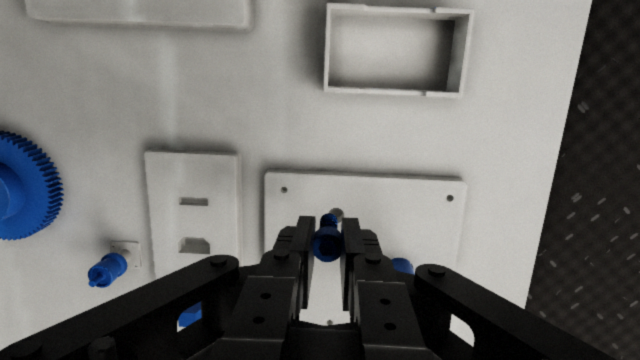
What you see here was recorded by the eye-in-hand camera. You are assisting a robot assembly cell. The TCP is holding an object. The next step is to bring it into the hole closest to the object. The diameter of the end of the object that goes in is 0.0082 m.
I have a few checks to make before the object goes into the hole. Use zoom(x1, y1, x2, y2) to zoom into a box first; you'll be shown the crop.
zoom(290, 160, 390, 260)
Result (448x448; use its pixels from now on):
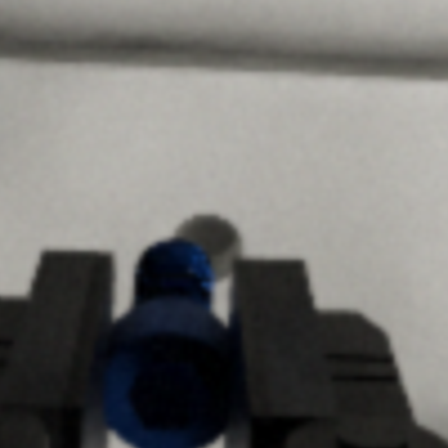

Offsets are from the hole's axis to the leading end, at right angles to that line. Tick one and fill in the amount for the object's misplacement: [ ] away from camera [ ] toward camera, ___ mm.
Toward camera, 8 mm

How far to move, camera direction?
8 mm away from the camera.

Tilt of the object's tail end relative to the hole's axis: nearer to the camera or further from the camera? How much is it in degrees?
further, 1°

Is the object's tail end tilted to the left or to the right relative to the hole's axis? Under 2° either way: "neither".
neither
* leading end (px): (173, 273)
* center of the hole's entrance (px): (206, 249)
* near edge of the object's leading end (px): (173, 237)
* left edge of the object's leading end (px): (134, 273)
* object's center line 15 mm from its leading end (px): (171, 333)
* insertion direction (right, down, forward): [0.03, -0.27, 0.96]
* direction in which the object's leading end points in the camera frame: [0.04, -0.29, 0.96]
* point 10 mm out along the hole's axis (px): (206, 280)
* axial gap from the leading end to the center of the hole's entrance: 27 mm
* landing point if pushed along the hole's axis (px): (175, 190)
